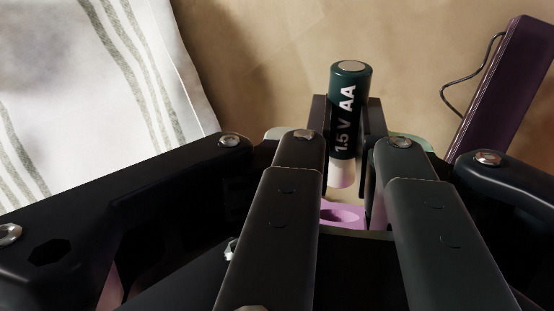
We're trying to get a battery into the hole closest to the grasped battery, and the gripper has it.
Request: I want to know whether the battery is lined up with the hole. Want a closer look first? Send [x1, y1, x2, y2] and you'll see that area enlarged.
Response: [200, 40, 430, 270]
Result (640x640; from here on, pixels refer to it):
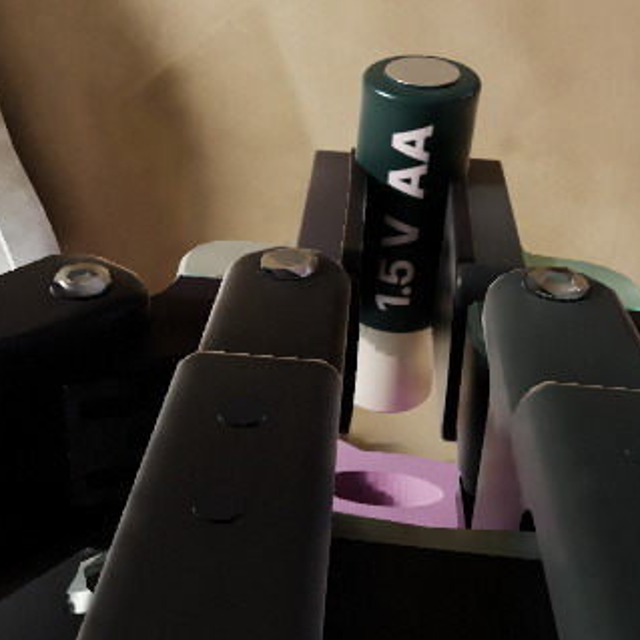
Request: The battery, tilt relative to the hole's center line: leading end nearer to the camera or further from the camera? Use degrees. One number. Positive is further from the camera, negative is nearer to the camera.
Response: 30
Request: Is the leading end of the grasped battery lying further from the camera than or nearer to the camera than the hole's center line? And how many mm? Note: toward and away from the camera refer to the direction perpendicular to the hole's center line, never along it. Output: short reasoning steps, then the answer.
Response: Leading end at [382, 390], hole at [379, 487]
Gap along the axis ≈ 16.5 mm
Pushed straight in, it lands at [375, 496]
Its miss has a component of 9.2 px nearer to the camera
Scale that way ≈ 1.82 px/mm
Offset = 9.2 / 1.82 = 5.1 mm
Final answer: nearer, 5.1 mm
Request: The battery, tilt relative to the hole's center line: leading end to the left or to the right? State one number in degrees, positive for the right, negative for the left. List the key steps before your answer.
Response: Leading end at [382, 390]
50 mm back along its center line: [422, 73]
If it were straight, that would be at [404, 51]
The difference has a component of 17.4 px to the right
At about 7.69 px/mm, that's 17.4 / 7.69 = 2.3 mm
Its back end leans asin(2.3 / 50) = 3° that way, so its leading end points to the left
Final answer: -3
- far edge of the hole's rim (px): [380, 471]
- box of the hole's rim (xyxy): [317, 470, 442, 507]
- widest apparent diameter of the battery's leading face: 90 px
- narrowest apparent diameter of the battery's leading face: 57 px
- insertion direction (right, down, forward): [-0.04, 0.99, 0.12]
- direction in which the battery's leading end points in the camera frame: [0.01, 0.80, 0.59]
